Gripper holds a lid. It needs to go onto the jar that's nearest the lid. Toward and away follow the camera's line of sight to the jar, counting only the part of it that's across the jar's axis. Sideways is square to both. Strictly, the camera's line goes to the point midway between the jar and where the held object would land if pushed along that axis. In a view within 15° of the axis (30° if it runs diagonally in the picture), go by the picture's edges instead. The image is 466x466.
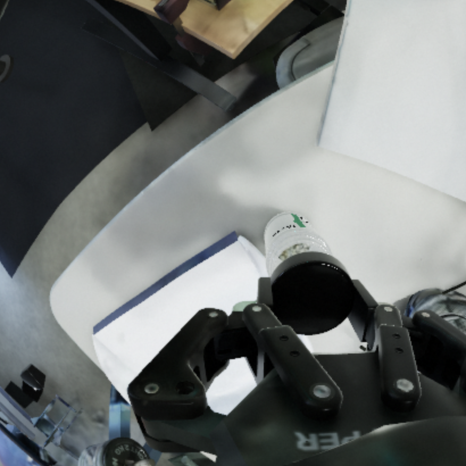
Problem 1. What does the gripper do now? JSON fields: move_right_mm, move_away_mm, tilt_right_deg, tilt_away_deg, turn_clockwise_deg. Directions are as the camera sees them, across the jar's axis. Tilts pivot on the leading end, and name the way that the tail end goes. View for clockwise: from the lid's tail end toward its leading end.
{"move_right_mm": 0.2, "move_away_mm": -4.5, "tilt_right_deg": 4, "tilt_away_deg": -6, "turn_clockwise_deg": 0}
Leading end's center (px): (309, 289)
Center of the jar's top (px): (302, 270)
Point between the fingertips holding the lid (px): (307, 291)
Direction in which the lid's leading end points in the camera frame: [0.02, -0.49, 0.87]
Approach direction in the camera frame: [-0.01, -0.38, 0.93]
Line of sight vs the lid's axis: 32°
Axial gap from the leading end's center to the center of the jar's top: 21 mm
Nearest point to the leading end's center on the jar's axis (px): (307, 283)
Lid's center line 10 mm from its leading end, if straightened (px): (312, 297)
